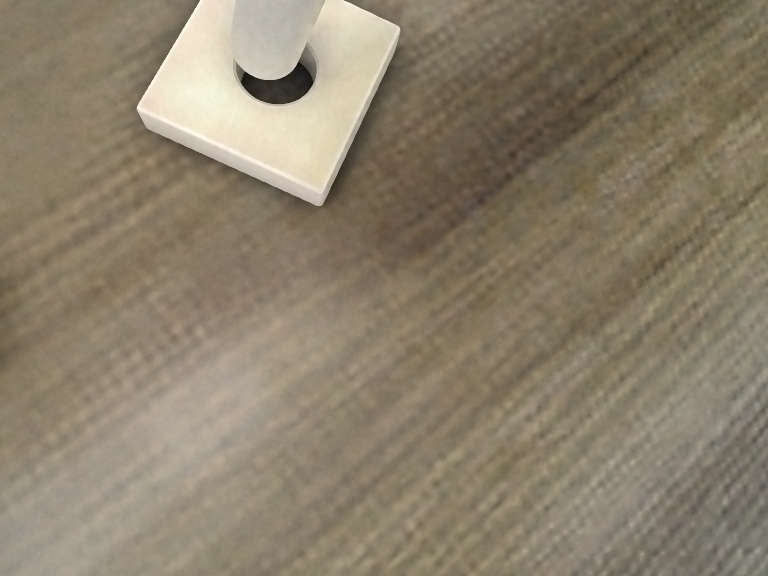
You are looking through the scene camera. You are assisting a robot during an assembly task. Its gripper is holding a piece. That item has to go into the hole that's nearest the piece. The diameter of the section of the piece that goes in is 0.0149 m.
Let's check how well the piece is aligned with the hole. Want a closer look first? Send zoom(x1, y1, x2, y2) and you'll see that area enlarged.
zoom(160, 0, 360, 200)
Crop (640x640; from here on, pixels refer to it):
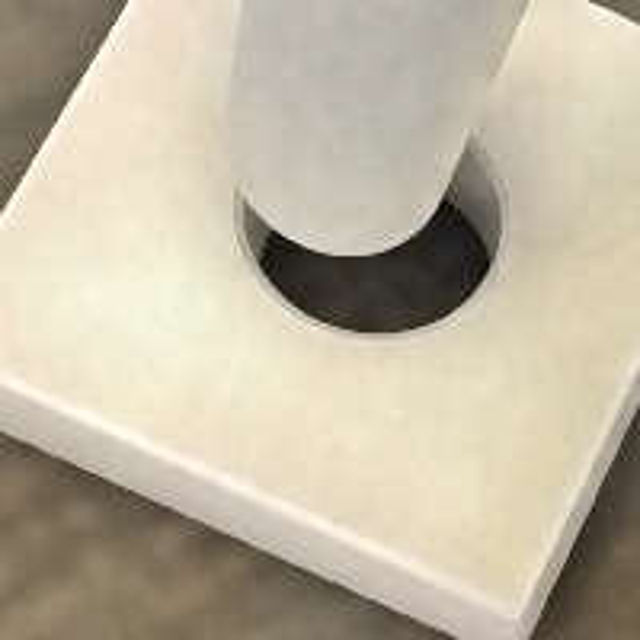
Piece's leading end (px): [338, 145]
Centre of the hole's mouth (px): [373, 214]
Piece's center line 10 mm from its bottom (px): [357, 80]
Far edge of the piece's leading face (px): [333, 34]
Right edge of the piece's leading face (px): [449, 152]
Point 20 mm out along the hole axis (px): [362, 23]
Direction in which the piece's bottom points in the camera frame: [-0.31, 0.01, 0.95]
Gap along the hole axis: 4.9 mm
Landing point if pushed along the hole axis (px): [341, 188]
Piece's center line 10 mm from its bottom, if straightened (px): [329, 48]
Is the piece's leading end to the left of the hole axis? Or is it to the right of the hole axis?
Left
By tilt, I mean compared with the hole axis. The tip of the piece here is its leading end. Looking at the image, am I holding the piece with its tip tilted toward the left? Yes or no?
Yes
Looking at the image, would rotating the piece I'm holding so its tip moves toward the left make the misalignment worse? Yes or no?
Yes
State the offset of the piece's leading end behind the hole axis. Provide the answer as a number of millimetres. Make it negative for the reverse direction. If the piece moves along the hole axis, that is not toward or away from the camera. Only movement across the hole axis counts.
2.0
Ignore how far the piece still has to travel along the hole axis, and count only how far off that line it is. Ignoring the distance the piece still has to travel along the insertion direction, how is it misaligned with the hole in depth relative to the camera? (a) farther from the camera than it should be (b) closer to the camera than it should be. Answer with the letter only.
a
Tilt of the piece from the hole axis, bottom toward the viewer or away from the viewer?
Away
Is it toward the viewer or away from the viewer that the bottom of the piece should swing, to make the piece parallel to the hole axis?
Toward
